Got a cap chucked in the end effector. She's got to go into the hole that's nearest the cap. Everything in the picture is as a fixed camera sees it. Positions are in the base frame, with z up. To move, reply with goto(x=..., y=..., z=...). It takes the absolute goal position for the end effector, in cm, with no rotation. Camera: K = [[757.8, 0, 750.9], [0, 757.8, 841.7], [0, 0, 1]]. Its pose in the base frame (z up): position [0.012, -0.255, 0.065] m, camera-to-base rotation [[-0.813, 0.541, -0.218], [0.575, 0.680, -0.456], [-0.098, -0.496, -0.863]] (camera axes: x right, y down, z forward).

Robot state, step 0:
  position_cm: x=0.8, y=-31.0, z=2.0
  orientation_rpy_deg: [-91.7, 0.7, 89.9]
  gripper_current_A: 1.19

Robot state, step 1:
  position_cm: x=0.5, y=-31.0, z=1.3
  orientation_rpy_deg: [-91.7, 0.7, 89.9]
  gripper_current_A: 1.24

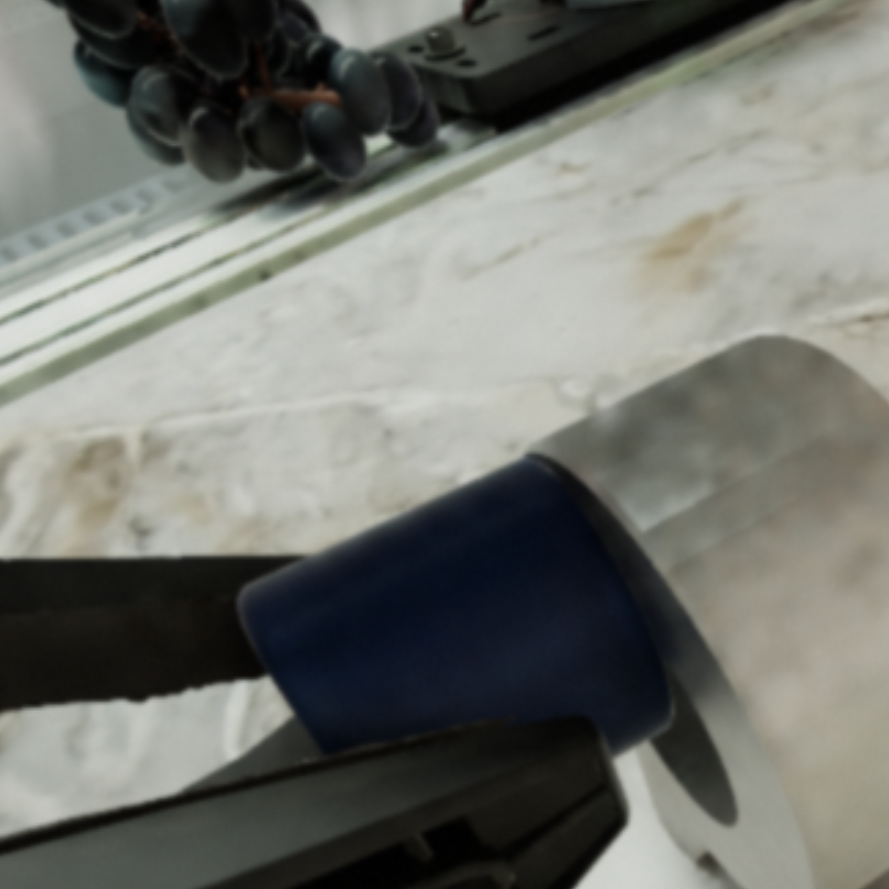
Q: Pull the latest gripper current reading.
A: 1.24 A
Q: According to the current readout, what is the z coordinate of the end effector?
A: 1.3 cm
